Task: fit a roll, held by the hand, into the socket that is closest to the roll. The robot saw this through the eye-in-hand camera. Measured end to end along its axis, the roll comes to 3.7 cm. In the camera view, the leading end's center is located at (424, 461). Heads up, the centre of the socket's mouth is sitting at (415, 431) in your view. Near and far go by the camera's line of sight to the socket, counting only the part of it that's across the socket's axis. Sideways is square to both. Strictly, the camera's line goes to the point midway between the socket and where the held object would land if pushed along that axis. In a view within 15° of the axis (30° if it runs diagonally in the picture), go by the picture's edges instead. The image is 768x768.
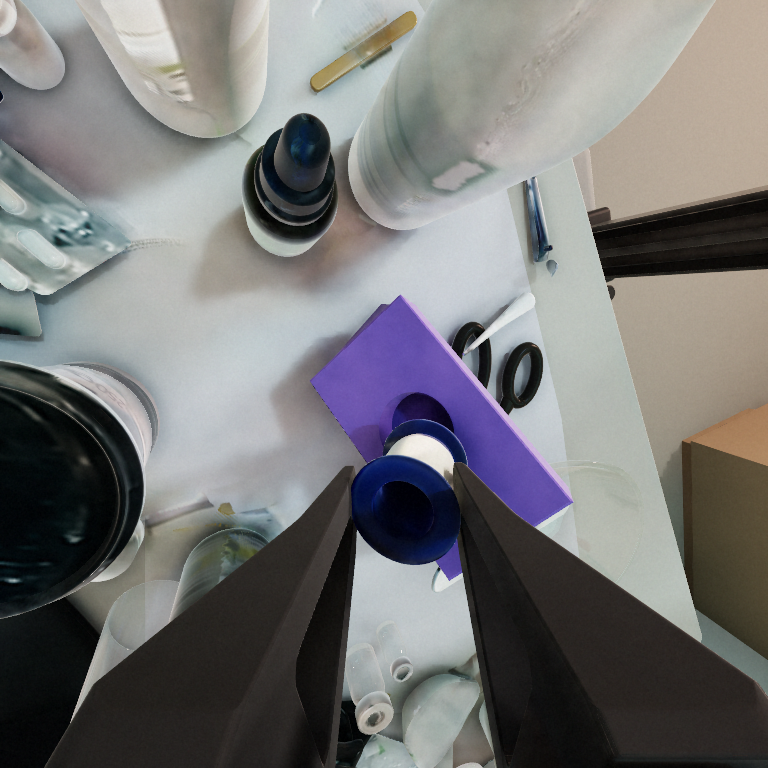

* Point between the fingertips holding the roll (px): (404, 479)
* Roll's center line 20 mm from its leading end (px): (413, 484)
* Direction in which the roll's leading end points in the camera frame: [0.27, -0.16, 0.95]
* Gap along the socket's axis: 12.6 mm
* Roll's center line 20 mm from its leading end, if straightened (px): (407, 472)
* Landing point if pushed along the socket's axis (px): (432, 455)
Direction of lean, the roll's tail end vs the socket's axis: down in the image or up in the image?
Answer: Down
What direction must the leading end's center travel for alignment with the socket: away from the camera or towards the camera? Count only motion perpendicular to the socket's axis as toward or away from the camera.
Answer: Away
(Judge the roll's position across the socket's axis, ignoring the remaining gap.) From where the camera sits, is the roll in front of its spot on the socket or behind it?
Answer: in front
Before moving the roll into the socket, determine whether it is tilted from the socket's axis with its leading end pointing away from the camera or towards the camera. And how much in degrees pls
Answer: 0°
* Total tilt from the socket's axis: 11°
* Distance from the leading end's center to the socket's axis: 11.4 mm
